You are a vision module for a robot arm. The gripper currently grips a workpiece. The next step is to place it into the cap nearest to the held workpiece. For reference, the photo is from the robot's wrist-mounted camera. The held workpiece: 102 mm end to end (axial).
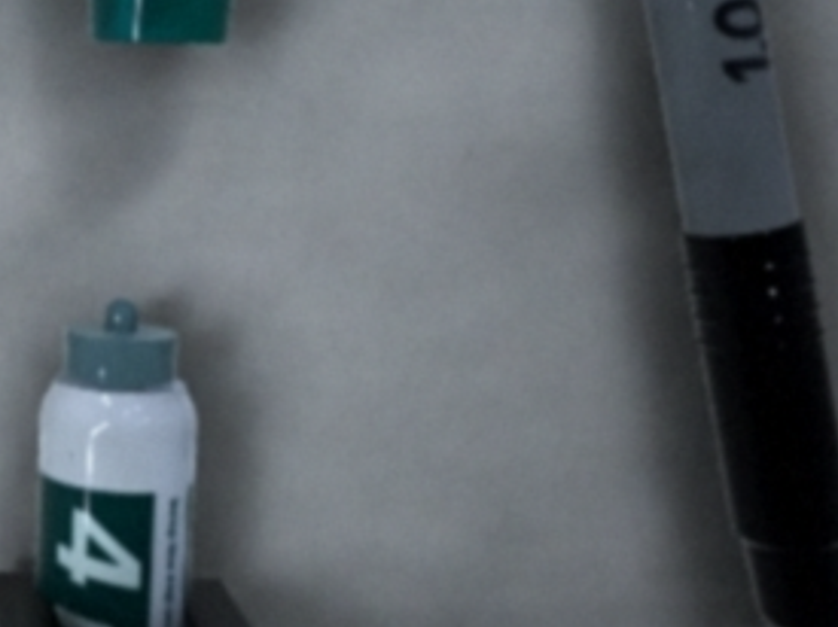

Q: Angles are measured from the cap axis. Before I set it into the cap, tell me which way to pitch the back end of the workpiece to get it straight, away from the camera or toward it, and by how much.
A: Away from the camera by 3°

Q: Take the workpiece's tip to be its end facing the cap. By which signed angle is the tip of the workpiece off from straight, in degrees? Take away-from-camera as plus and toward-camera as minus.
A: +3°

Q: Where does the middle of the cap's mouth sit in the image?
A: (158, 43)

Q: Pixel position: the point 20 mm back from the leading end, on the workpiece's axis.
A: (115, 471)

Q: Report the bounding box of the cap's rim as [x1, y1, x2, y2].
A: [97, 41, 221, 44]

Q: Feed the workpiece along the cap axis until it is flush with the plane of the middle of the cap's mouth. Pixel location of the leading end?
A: (135, 42)

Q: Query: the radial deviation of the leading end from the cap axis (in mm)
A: 2.4
